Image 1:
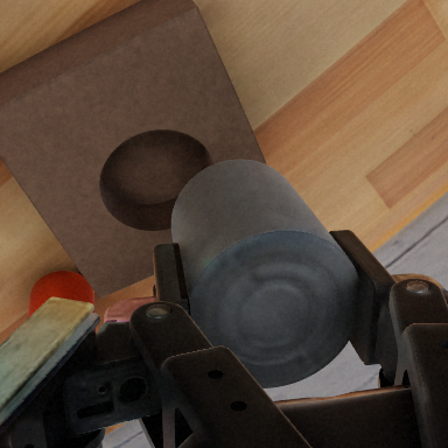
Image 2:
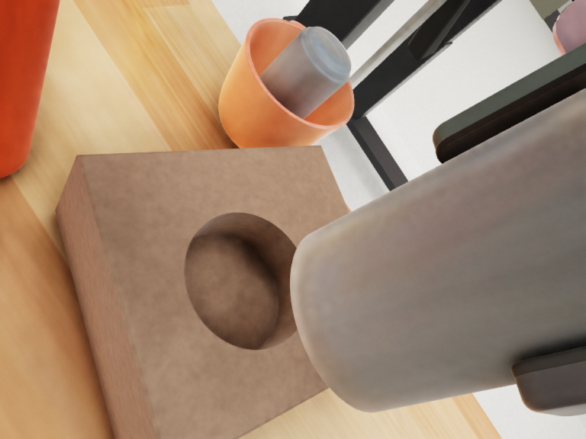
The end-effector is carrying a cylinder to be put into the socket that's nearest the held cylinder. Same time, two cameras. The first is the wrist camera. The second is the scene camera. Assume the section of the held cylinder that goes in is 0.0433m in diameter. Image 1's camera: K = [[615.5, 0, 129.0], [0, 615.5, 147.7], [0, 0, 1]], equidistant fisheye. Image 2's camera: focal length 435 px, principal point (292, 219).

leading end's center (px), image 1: (236, 222)
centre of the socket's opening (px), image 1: (158, 182)
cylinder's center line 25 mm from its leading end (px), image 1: (249, 253)
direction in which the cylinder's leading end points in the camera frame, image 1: [0.01, -0.25, 0.97]
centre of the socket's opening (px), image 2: (252, 277)
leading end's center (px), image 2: (350, 315)
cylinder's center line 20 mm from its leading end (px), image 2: (426, 287)
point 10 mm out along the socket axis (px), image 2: (268, 267)
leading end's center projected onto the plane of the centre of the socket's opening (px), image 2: (267, 344)
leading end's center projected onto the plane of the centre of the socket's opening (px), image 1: (211, 165)
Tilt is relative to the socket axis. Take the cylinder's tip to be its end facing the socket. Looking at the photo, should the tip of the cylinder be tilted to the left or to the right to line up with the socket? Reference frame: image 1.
To the left.
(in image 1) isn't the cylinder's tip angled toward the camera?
no
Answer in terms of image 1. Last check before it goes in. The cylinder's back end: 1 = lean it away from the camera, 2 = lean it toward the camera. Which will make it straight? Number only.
1
